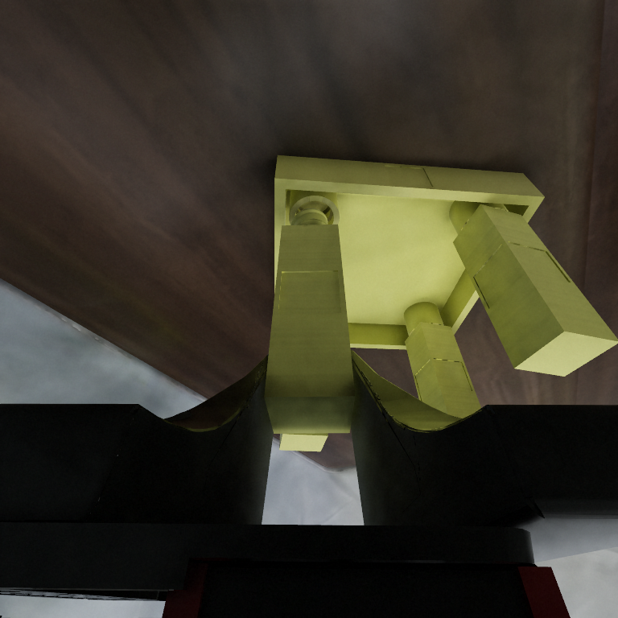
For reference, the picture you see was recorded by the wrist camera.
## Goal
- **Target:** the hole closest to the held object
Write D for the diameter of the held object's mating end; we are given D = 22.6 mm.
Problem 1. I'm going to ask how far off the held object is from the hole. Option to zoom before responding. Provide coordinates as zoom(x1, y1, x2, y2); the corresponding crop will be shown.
zoom(240, 180, 400, 340)
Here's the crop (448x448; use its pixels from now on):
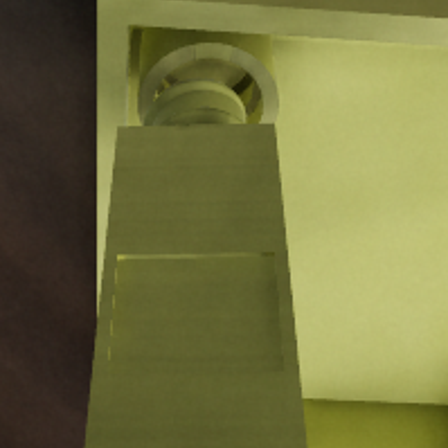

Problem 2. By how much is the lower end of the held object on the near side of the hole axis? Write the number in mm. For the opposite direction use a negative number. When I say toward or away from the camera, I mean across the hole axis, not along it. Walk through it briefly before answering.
Leading end at [198, 117], hole at [208, 107]
Gap along the axis ≈ 7.8 mm
Pushed straight in, it lands at [198, 97]
Its miss has a component of 11.0 px to the near side
Scale that way ≈ 3.88 px/mm
Offset = 11.0 / 3.88 = 2.8 mm
Answer: 2.8

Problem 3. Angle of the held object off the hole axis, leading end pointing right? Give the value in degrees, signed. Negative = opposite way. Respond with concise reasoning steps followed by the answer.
Leading end at [198, 117]
50 mm back along its center line: [198, 271]
If it were straight, that would be at [202, 274]
The difference has a component of 3.5 px left
At about 5.49 px/mm, that's 3.5 / 5.49 = 0.6 mm
Its rear end leans asin(0.6 / 50) = 1° that way, so its leading end points right
Answer: 1
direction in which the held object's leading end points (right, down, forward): [0.00, -0.74, 0.68]
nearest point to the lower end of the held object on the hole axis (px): [209, 128]
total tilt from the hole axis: 1°
